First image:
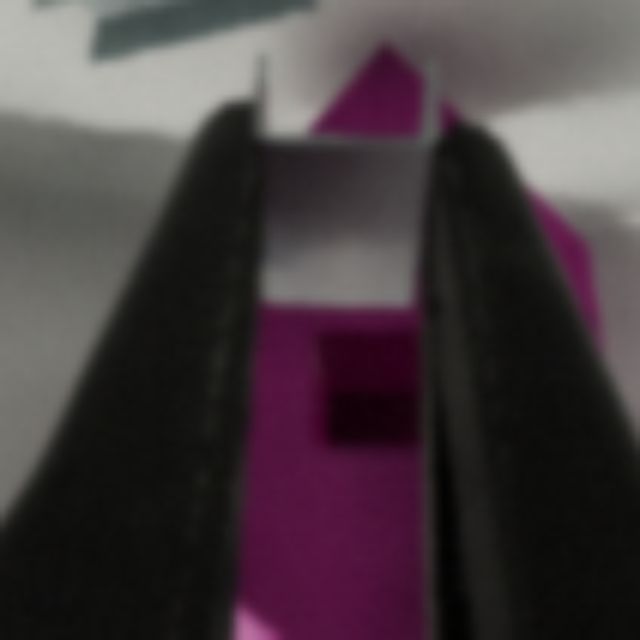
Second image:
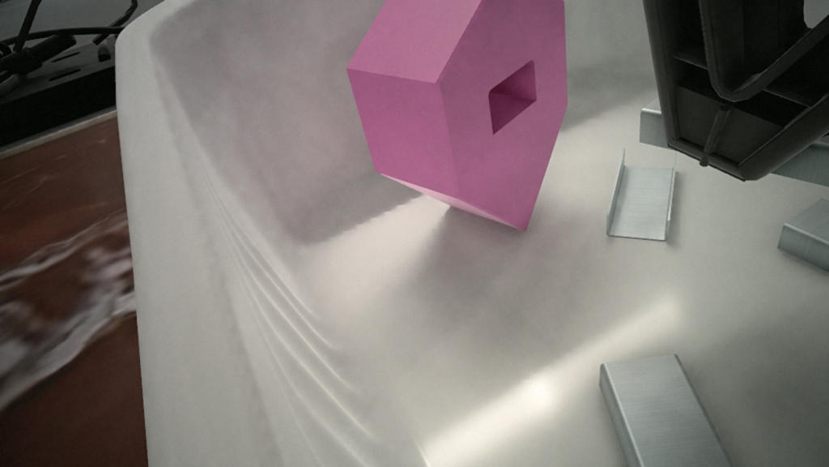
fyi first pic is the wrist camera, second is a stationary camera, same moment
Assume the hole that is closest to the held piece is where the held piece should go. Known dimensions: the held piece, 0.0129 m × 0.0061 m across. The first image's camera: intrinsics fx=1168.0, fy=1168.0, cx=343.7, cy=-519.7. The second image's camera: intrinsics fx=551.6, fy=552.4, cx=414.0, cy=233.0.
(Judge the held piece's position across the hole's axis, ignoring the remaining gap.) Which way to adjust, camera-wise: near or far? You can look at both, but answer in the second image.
Near.

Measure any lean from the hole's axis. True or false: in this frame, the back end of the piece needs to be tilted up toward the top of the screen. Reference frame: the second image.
True

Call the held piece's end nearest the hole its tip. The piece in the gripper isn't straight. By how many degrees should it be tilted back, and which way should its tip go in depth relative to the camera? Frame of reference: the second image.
5°, tip toward the camera

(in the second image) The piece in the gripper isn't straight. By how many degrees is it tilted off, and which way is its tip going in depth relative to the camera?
5°, tip away from the camera

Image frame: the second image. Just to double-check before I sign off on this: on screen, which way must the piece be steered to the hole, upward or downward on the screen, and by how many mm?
Downward, 2 mm
